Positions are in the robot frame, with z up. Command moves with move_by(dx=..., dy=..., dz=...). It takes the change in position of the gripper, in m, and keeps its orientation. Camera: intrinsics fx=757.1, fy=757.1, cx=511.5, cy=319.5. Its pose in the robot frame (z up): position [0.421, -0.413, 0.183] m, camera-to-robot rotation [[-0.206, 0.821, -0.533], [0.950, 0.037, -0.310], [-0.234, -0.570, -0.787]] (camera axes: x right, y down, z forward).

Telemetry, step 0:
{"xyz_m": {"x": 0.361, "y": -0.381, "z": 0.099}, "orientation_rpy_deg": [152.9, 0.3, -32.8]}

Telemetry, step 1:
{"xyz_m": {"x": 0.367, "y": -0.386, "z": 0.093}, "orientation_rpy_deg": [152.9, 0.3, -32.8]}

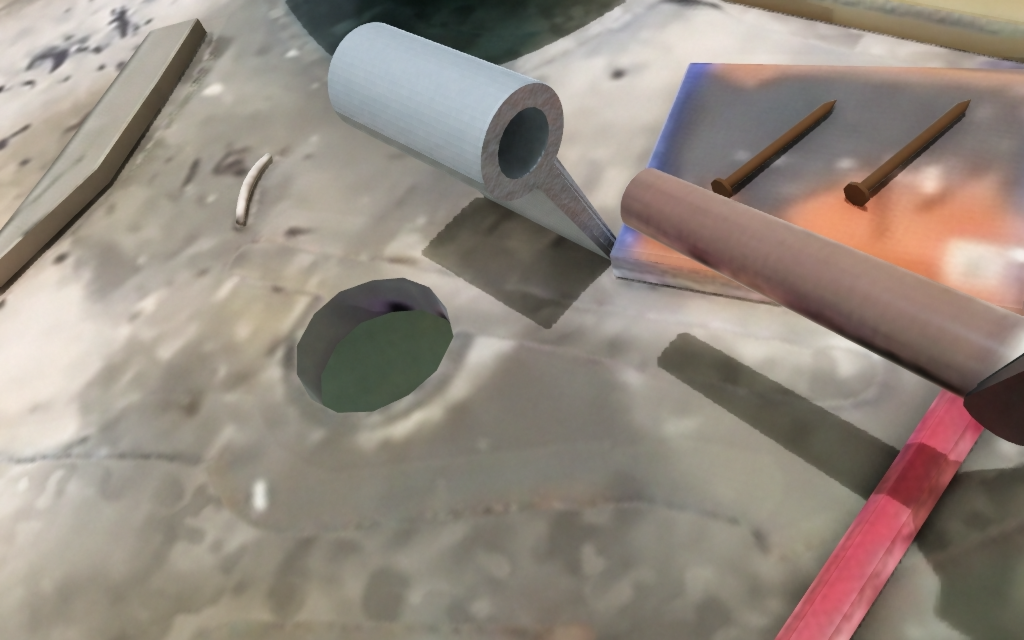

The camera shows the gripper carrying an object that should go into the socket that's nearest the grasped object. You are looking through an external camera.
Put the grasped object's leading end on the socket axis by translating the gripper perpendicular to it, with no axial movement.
move_by(dx=0.000, dy=0.000, dz=0.000)
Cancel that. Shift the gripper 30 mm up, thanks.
move_by(dx=0.000, dy=0.000, dz=0.030)
